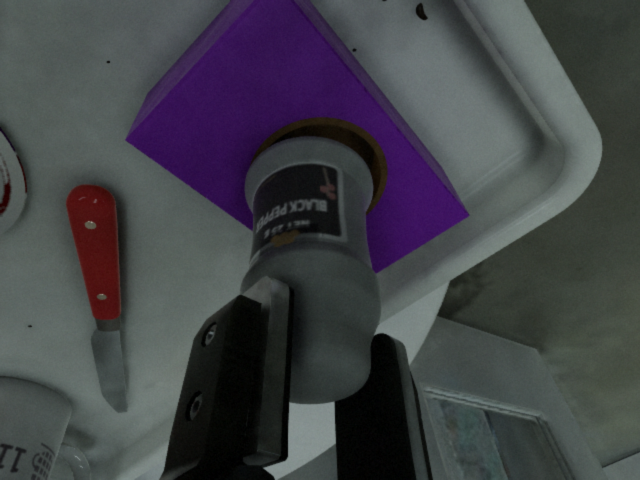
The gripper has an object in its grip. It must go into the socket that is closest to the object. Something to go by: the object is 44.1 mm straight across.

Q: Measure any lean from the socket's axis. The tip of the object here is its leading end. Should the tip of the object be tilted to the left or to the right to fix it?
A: The tip should be tilted to the left.
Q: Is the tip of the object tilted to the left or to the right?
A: The tip is tilted to the right.
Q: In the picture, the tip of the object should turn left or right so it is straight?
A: left
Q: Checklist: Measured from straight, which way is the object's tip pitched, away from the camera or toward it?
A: The tip is pitched 4° toward the camera.
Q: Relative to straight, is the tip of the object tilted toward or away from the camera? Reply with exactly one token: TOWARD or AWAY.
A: TOWARD
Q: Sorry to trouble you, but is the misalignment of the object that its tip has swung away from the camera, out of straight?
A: No
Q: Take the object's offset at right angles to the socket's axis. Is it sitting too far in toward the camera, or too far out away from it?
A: Too far in toward the camera
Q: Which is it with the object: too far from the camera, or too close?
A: Too close to the camera, 1.0 mm.
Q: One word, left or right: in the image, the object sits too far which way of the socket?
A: left
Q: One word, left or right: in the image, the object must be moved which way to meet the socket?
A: right
